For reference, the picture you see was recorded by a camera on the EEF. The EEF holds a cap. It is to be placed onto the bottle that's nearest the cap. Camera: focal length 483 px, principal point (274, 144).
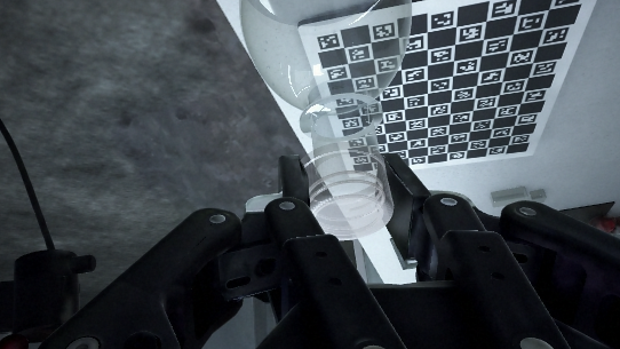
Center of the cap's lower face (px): (339, 170)
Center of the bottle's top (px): (341, 124)
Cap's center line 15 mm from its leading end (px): (345, 207)
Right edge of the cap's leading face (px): (384, 163)
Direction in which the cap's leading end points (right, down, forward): [-0.04, -0.76, 0.65]
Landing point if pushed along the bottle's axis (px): (332, 122)

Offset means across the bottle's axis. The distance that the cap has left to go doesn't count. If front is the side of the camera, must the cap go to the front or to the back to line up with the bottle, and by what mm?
To the back, 2.2 mm.

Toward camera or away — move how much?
2.2 mm away from the camera.

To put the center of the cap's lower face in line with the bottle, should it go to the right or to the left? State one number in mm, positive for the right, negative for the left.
+3.1

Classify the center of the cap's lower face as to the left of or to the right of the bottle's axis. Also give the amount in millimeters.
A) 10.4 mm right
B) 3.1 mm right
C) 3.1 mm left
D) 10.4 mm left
C

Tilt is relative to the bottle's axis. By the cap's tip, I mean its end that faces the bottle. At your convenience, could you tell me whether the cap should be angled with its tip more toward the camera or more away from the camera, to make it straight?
Toward
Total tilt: 11°
